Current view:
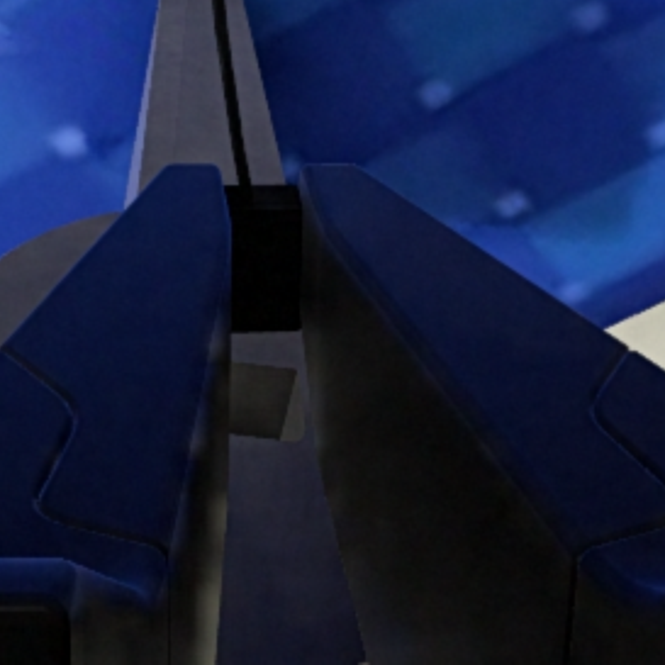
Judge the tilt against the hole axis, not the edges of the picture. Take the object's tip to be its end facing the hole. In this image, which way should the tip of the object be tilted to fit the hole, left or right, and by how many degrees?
Left, 10 degrees
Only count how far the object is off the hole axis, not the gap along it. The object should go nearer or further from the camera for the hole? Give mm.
Further, 8.7 mm.
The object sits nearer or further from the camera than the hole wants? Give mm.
Nearer, 8.7 mm.
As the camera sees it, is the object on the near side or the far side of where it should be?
the near side
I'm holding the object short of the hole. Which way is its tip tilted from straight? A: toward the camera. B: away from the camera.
A
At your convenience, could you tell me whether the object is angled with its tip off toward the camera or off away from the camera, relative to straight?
Toward
